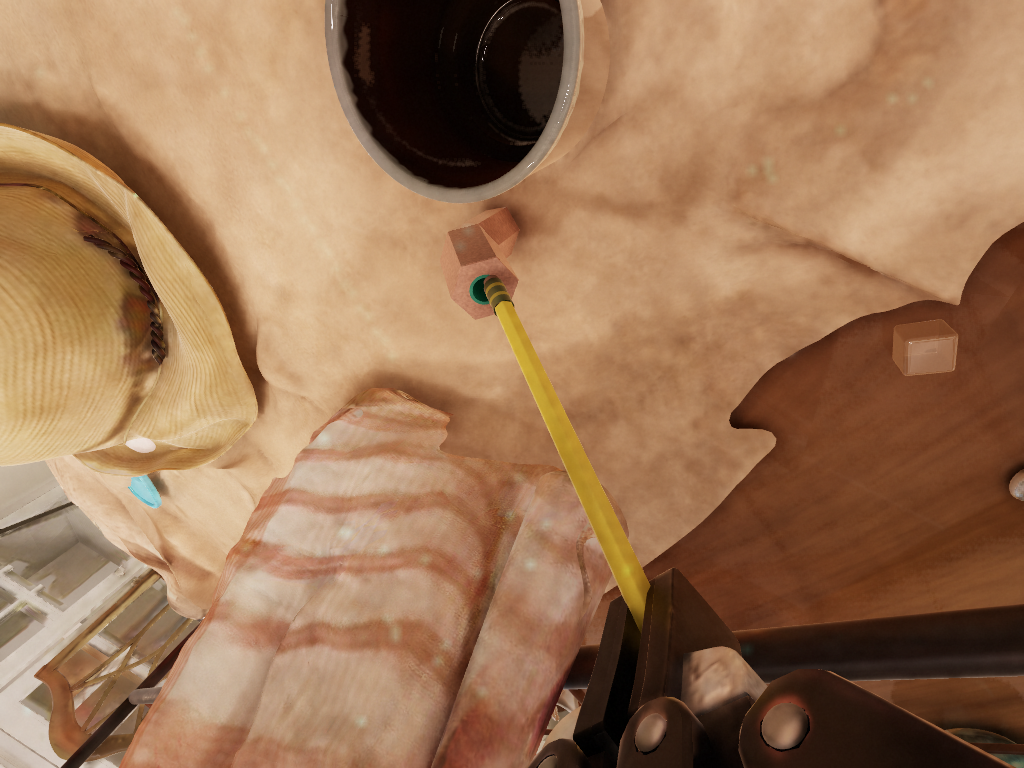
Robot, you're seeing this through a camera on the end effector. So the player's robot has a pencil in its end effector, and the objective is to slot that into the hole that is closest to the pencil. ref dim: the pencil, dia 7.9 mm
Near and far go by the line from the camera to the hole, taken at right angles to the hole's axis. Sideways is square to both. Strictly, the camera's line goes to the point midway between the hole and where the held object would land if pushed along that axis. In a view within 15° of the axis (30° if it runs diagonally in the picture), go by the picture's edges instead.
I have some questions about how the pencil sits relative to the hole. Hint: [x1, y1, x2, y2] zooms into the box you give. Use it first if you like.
[450, 240, 550, 340]
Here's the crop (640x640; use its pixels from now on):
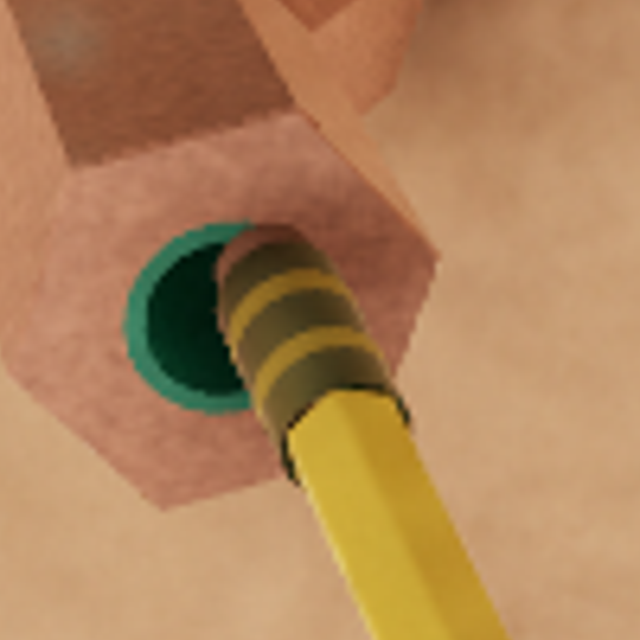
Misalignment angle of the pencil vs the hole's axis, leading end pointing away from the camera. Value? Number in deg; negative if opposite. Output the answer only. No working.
-11
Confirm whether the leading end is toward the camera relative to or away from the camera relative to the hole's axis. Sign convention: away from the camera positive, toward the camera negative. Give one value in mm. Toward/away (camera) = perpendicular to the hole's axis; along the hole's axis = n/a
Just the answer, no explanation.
-3.3
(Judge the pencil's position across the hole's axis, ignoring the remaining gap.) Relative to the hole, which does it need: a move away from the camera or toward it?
away
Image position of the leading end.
(261, 258)
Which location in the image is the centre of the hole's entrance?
(227, 319)
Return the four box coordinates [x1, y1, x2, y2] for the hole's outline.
[144, 240, 309, 395]
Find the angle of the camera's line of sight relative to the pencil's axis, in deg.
39°
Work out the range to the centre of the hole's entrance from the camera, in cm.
18.3 cm
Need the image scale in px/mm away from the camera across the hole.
14.8
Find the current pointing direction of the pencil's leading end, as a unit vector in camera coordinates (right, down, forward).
[-0.30, -0.72, 0.63]
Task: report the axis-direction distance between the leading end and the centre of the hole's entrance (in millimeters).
1.2 mm
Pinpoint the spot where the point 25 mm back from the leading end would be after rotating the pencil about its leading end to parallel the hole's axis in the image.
(356, 456)
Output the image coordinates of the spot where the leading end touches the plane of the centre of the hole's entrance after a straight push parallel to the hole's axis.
(257, 250)
